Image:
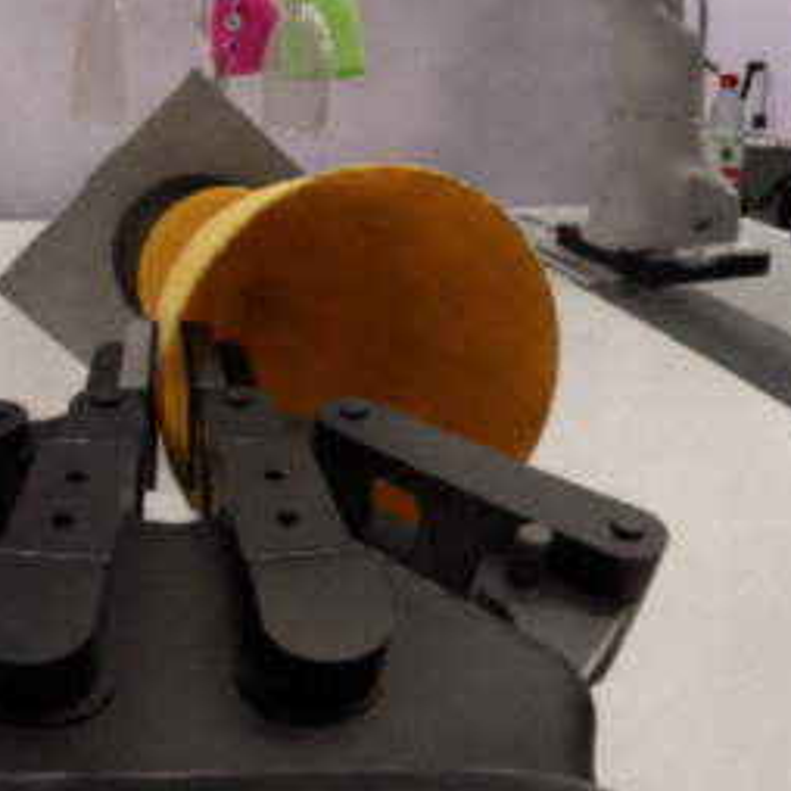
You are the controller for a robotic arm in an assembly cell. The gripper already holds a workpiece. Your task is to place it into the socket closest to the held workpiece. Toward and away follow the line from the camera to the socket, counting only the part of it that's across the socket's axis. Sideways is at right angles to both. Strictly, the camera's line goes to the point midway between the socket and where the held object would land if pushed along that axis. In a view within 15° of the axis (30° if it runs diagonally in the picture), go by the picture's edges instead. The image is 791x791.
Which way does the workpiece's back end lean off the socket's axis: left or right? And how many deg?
Right, 5°
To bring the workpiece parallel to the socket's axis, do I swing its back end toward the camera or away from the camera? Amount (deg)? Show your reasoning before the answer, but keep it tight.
If it were straight, the workpiece would be seen about 20° from end-on
It's seen about 12° from end-on
Its back end leans 20 - 12 = 8° toward the camera, so its leading end points away from the camera
=> Away, 8°
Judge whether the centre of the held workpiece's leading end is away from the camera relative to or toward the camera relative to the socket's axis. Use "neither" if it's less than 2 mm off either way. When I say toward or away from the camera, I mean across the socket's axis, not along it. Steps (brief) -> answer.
Leading end at (228, 277), socket at (194, 257)
Gap along the axis ≈ 27.9 mm
Pushed straight in, it lands at (219, 259)
Its miss has a component of 12.0 px away from the camera
Scale that way ≈ 2.09 px/mm
Offset = 12.0 / 2.09 = 5.7 mm
=> Away
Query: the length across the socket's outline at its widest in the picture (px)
167 px
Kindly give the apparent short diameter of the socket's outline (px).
158 px
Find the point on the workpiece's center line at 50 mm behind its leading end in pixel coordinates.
(253, 295)
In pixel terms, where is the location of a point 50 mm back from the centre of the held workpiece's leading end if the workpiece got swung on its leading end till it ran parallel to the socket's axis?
(251, 320)
